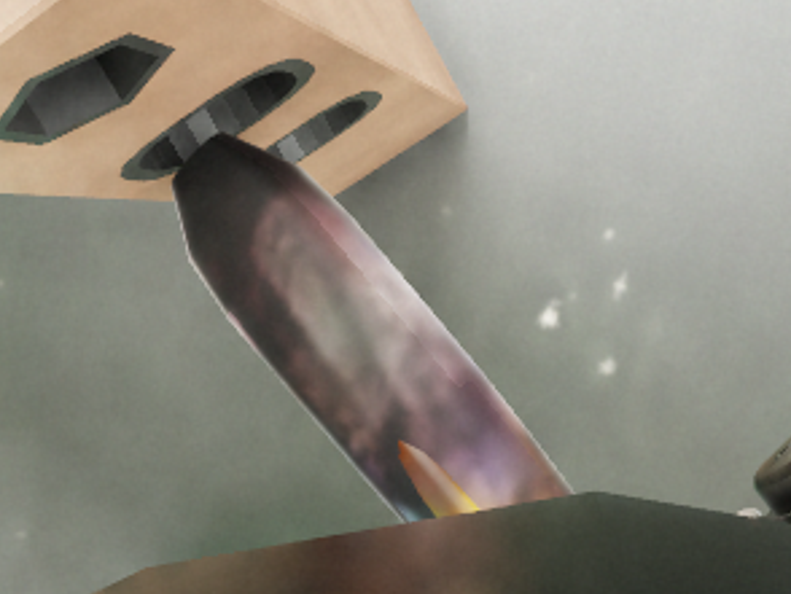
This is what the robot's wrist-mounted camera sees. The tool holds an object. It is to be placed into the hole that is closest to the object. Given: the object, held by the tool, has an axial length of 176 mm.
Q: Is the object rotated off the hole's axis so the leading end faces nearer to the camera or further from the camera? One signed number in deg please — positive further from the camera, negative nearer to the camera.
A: +10.8

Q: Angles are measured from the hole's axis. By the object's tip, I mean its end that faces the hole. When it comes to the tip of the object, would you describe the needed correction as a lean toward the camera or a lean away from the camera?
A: Toward

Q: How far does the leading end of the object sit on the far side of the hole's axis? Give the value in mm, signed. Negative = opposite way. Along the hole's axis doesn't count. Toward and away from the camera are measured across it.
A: +4

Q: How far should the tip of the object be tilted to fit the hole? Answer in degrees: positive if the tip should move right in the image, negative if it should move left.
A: +7.4°

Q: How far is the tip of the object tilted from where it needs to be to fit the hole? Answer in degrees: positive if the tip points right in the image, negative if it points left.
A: -7.4°

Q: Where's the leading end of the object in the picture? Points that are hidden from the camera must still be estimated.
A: (202, 160)

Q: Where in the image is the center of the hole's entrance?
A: (218, 122)

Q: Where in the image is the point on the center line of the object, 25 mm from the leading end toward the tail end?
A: (316, 306)

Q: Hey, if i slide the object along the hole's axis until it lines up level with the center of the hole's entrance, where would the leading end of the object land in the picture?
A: (194, 146)

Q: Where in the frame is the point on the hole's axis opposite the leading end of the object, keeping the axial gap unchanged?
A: (227, 136)

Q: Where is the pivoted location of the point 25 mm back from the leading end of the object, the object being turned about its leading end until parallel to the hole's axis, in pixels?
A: (301, 324)
